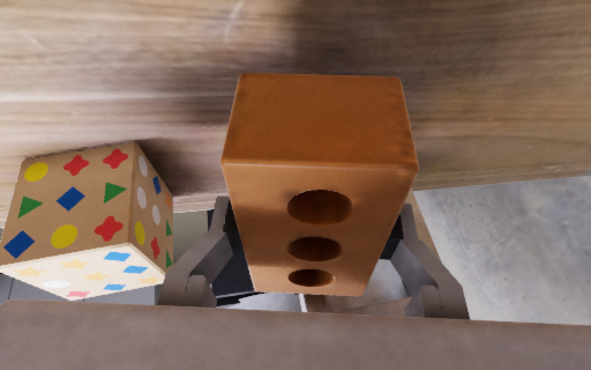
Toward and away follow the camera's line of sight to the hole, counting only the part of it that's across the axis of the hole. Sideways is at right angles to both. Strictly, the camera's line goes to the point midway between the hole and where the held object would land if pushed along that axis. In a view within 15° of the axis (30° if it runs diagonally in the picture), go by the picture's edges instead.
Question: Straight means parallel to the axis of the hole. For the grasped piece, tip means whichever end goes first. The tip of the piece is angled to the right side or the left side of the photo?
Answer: It is angled to the right side.
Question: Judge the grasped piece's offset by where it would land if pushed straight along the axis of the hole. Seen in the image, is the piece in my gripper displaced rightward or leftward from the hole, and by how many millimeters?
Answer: Leftward, 31.2 mm
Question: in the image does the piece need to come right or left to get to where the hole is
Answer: right
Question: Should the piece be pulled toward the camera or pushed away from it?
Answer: pushed
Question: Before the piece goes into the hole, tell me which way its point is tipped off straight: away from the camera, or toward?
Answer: Toward
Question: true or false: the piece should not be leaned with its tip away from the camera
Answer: false
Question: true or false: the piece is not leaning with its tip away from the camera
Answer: true
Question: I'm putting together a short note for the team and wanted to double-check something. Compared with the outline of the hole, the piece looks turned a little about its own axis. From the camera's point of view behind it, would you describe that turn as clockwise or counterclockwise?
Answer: Clockwise
